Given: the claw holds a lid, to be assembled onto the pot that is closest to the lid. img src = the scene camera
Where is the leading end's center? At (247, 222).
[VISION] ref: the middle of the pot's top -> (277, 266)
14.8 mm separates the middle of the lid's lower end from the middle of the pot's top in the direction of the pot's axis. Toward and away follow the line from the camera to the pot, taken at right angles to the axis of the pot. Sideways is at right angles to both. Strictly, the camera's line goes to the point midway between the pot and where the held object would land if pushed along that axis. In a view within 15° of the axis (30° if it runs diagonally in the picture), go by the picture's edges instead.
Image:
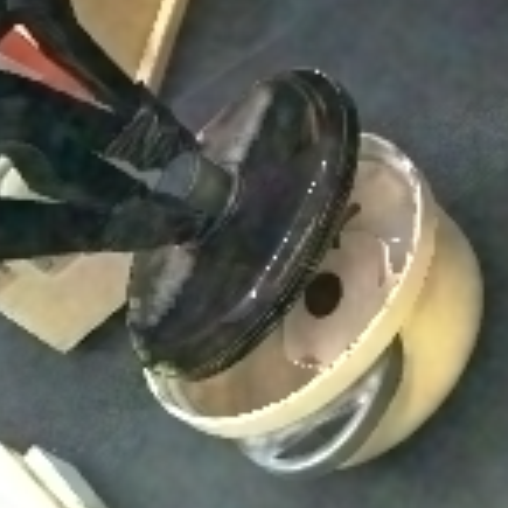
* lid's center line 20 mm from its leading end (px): (198, 197)
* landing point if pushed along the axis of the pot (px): (274, 245)
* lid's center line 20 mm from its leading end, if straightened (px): (209, 189)
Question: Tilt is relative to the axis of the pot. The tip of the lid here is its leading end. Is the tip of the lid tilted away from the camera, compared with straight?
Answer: No
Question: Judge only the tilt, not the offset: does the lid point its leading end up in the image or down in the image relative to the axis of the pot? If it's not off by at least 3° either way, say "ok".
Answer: up
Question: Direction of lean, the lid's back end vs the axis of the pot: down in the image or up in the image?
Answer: down
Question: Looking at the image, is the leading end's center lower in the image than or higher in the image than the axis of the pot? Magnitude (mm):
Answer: 4.8 mm higher
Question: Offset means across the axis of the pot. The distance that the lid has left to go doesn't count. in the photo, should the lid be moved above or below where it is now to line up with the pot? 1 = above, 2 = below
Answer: 2
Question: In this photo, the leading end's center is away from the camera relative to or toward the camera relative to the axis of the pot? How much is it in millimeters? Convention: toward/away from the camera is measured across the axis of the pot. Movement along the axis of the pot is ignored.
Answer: 9.9 mm away
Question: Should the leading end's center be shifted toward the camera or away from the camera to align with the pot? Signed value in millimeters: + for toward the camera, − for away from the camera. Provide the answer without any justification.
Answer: 9.9
